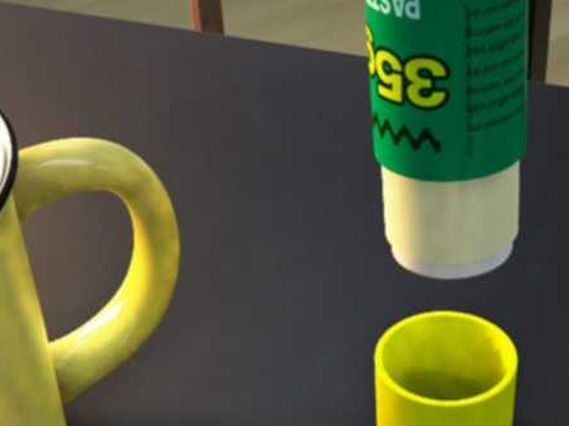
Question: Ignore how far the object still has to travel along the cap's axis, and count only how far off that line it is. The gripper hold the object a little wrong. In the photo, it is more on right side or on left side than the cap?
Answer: Right side

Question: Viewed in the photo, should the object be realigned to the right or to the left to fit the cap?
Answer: Left

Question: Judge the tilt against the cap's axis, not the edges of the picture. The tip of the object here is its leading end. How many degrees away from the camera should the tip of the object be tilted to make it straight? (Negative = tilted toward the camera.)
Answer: 5.9°

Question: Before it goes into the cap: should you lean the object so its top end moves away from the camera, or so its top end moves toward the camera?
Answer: toward

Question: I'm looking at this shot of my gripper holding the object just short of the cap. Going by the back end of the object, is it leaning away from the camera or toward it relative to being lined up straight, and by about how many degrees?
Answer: Away from the camera, 5.9°

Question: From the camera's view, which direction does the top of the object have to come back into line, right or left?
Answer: Right

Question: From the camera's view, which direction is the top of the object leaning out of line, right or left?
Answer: Left

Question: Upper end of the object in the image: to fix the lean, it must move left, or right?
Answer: right

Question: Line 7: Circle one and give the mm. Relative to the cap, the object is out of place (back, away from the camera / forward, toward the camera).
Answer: Back, away from the camera, 6.7 mm

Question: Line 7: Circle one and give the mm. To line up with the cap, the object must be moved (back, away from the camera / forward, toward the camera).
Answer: Forward, toward the camera, 6.7 mm
